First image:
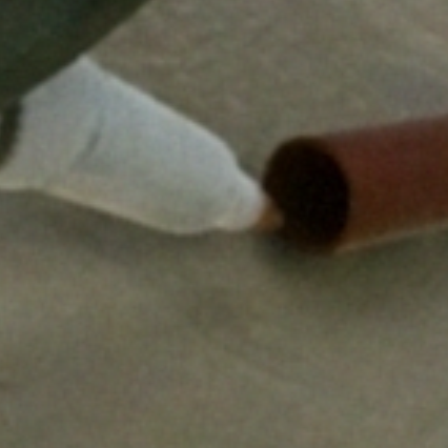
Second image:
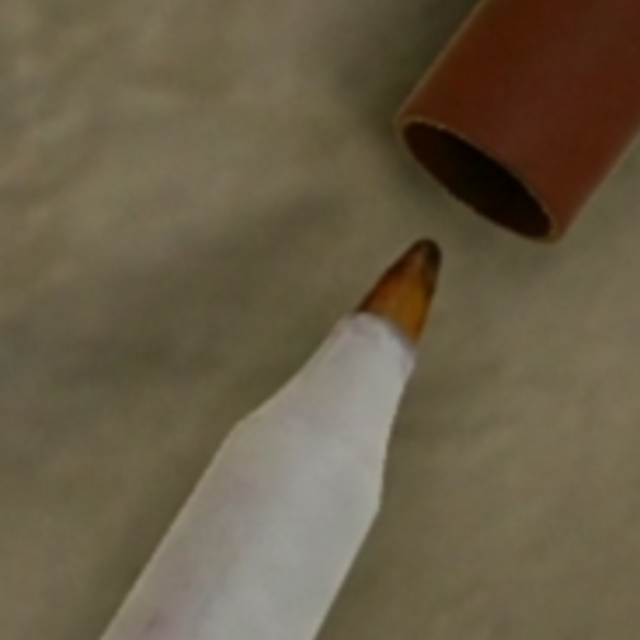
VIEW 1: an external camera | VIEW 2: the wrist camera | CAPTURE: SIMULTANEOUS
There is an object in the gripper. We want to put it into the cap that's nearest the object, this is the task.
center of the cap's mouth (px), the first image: (307, 196)
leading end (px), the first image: (275, 220)
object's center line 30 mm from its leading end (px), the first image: (82, 134)
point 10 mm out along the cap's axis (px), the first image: (230, 212)
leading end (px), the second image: (431, 244)
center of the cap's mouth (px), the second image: (477, 180)
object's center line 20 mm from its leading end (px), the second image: (265, 540)
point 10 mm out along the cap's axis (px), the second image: (363, 332)
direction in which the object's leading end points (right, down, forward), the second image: [0.36, -0.62, 0.70]
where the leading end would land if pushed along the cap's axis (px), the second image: (472, 189)
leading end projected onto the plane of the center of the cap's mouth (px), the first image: (303, 214)
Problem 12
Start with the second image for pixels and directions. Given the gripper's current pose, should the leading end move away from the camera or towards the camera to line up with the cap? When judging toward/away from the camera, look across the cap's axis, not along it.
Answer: towards
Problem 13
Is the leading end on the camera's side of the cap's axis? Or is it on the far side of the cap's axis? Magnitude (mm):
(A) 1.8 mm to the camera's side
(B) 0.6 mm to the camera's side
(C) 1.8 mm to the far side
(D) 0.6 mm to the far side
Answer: C
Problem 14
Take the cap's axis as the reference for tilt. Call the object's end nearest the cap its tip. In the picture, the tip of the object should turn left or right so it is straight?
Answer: right
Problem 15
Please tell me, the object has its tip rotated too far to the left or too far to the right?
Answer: Too far to the left.
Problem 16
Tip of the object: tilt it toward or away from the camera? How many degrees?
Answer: Toward, 24°
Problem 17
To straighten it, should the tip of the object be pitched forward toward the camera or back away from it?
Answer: The tip should be pitched forward toward the camera.
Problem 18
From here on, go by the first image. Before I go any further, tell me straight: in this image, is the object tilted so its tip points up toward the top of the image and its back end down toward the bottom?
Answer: No
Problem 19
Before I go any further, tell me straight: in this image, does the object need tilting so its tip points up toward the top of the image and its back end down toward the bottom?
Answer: Yes
